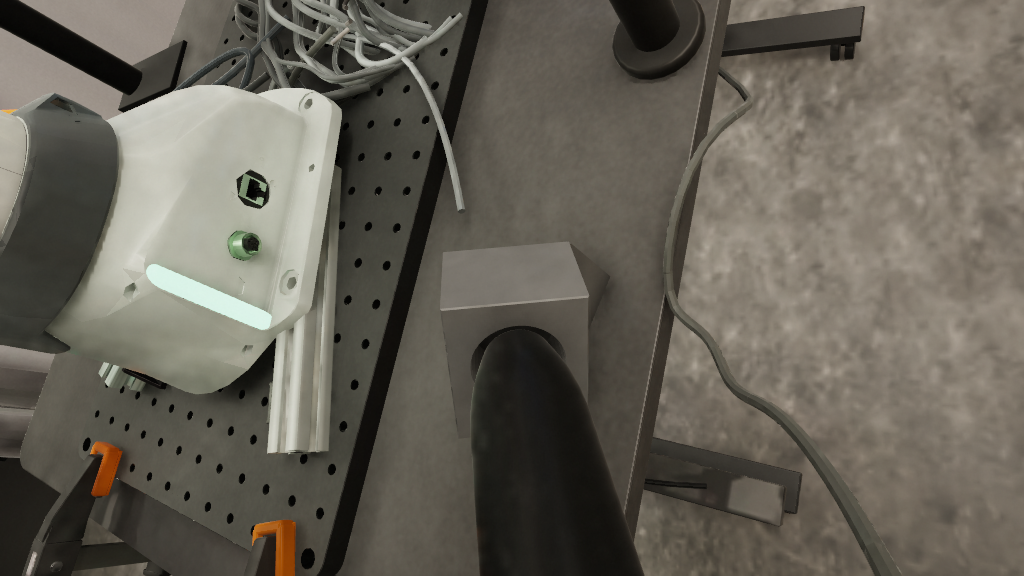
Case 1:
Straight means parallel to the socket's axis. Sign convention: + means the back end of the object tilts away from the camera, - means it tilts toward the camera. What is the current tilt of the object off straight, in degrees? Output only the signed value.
+2
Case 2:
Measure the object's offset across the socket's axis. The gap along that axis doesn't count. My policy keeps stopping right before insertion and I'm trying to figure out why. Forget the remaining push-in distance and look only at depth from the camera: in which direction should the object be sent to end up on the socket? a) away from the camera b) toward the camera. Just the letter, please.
a
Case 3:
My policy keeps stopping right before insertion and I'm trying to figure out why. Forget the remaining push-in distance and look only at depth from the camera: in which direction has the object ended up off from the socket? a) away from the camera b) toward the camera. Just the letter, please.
b
